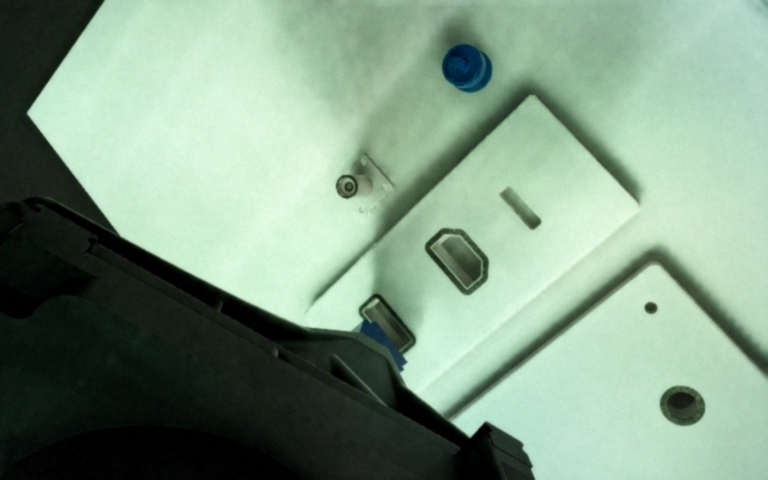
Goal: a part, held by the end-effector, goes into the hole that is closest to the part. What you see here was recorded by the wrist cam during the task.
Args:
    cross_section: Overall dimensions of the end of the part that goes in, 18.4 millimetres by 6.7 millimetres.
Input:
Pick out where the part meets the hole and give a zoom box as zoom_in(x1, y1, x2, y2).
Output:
zoom_in(320, 270, 460, 410)
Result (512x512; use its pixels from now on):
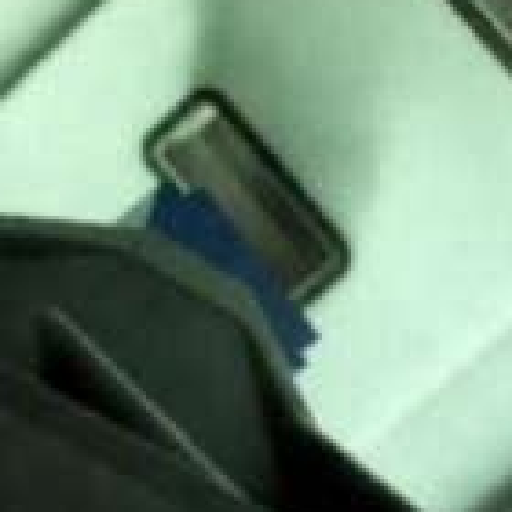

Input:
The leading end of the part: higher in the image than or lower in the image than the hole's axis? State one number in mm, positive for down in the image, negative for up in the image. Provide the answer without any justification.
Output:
5.4

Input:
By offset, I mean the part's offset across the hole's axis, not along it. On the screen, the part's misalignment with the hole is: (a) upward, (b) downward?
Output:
(b) downward

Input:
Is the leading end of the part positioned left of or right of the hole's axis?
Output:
Right

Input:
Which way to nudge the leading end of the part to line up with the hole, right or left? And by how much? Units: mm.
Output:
2.6 mm left
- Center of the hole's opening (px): (243, 202)
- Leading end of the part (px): (237, 281)
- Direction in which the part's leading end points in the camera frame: [0.36, -0.04, 0.93]
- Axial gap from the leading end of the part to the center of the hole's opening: 8.9 mm
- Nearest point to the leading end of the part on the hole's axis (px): (211, 223)
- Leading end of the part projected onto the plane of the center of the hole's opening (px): (268, 258)
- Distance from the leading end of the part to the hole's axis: 6.0 mm
